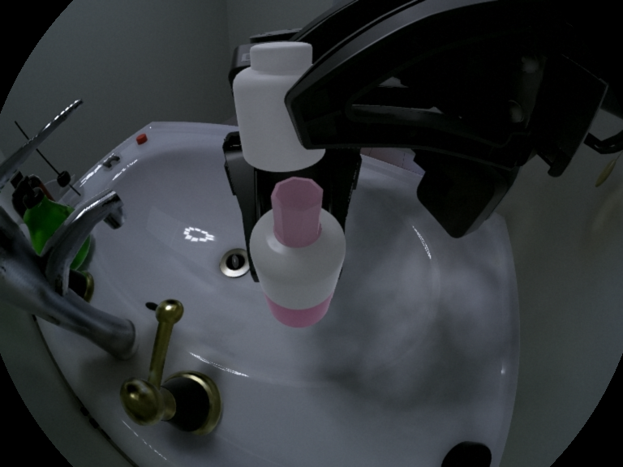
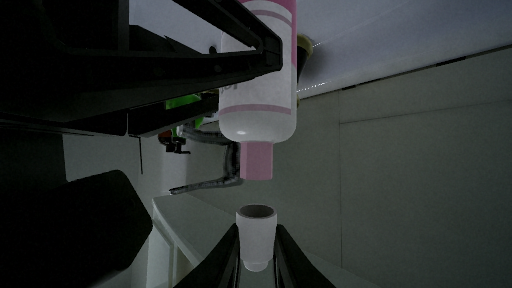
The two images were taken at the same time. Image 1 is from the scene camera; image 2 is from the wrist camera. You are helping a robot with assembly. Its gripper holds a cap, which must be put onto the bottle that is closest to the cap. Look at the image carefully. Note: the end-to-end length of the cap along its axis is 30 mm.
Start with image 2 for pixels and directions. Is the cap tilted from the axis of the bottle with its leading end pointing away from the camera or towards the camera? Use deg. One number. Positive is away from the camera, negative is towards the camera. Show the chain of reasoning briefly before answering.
Leading end at (256, 210)
20 mm back along its center line: (256, 245)
If it were straight, that would be at (256, 245)
The difference has a component of 0.3 px away from the camera
At about 1.05 px/mm, that's 0.3 / 1.05 = 0.3 mm
Its rear end leans asin(0.3 / 20) = 1° that way, so its leading end points towards the camera
Answer: -1
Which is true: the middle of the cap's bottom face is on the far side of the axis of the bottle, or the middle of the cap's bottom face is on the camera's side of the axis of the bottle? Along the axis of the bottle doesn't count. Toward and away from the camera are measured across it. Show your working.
Image 2: leading end at (256, 210), bottle at (256, 177)
Image 1: leading end at (284, 147), bottle at (297, 192)
Let g be the gap along the axis, d the offset away from image 2's camera, and s the offset to the right in image 2
s ≈ 0.5 mm
In image 2 it looks 18.7 mm out along the axis: 0.99 g - 0.15 d = 18.7
In image 1 it looks -4.1 mm across the axis (right is positive): -0.93 d + 0.37 s = -4.1
Solving: g = 19.6 mm, d = 4.6 mm
Answer: Far side
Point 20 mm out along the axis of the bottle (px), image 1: (298, 142)
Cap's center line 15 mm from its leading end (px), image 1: (282, 98)
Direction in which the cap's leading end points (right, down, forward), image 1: [-0.03, 0.61, 0.79]
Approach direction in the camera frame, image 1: [-0.05, 0.61, 0.79]
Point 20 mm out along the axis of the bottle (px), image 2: (255, 214)
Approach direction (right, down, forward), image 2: [0.02, -1.00, 0.07]
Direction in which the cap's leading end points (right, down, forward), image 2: [0.02, -1.00, 0.05]
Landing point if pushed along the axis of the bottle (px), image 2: (257, 176)
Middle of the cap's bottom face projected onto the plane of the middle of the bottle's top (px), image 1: (285, 196)
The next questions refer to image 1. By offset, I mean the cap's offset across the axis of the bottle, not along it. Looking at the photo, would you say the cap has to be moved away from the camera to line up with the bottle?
Yes
